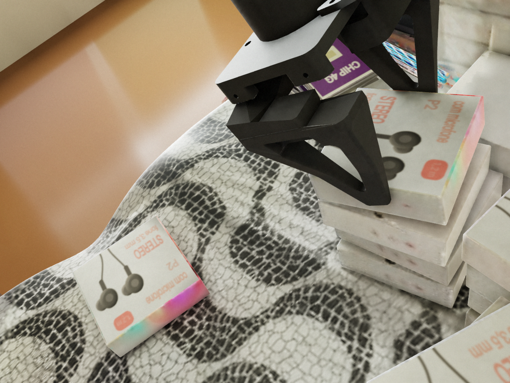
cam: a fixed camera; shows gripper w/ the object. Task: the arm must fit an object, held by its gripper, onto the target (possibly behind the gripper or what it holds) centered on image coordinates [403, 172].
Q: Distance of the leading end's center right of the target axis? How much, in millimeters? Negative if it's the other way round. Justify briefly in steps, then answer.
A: Leading end at (400, 162), target at (403, 172)
Gap along the axis ≈ 9.1 mm
Pushed straight on, it lands at (401, 173)
Its miss has a component of 2.1 px left
Scale that way ≈ 1.75 px/mm
Offset = 2.1 / 1.75 = 1.2 mm
So: -1.2
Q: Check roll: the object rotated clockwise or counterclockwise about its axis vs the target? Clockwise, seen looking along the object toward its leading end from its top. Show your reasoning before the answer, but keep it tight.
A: Across its leading end, its midline runs from (342, 154) to (467, 172)
Matched to the target, that would run from (343, 152) to (465, 175)
So it's rolled about 3° counterclockwise
So: counterclockwise
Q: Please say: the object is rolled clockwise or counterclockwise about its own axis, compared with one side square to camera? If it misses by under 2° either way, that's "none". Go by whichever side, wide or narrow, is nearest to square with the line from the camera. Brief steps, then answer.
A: Across its leading end, its midline runs from (342, 154) to (467, 172)
Square to the camera, that would run from (337, 176) to (467, 148)
So it's rolled about 28° clockwise
So: clockwise
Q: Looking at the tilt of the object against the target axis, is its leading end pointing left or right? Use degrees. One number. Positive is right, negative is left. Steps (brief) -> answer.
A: Leading end at (400, 162)
20 mm back along its center line: (395, 138)
If it were straight, that would be at (398, 138)
The difference has a component of 3.7 px left
At about 1.88 px/mm, that's 3.7 / 1.88 = 2.0 mm
Its top leans asin(2.0 / 20) = 6° that way, so its leading end points right
So: 6
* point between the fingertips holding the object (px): (404, 151)
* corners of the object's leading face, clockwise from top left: (364, 113), (485, 124), (446, 226), (317, 200)
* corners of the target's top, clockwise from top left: (369, 118), (490, 144), (445, 241), (317, 200)
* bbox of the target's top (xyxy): [317, 118, 490, 241]
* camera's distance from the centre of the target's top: 32.5 cm
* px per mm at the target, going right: 1.8
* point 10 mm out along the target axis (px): (402, 161)
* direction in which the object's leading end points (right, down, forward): [0.34, 0.64, 0.69]
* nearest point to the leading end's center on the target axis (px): (402, 162)
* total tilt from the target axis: 6°
